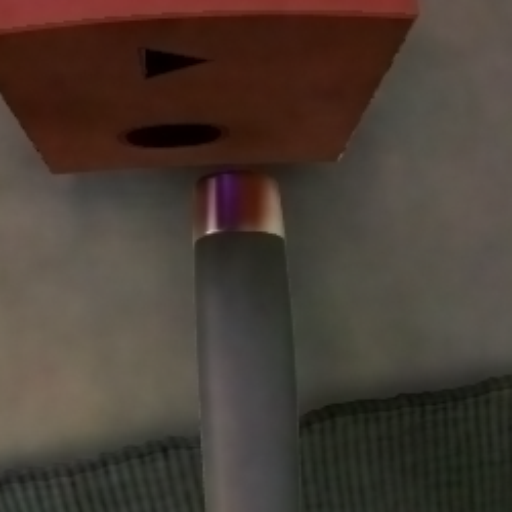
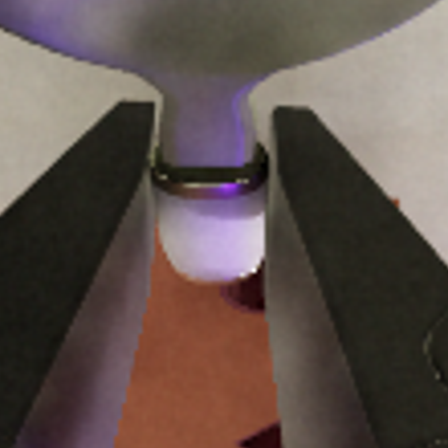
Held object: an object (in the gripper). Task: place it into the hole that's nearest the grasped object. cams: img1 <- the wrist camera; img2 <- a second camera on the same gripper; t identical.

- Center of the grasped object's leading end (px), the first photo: (235,184)
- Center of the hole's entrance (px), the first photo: (173,136)
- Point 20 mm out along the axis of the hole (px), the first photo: (178,247)
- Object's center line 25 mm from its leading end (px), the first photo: (243,315)
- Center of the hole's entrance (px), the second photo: (272,280)
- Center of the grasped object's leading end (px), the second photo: (216,259)
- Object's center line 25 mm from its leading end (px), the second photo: (214,235)
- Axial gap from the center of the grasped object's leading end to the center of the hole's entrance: 9 mm
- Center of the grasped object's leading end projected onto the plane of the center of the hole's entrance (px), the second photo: (216,283)
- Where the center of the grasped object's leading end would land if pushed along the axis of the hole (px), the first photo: (232,132)
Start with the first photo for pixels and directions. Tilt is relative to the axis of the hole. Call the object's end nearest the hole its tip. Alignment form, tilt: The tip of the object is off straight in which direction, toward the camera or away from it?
The tip is off straight by 19° away from the camera.
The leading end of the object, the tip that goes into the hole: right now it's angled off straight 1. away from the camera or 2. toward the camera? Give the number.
1
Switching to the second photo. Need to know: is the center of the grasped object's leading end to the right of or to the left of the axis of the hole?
Left
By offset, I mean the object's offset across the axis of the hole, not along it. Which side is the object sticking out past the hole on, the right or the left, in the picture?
left
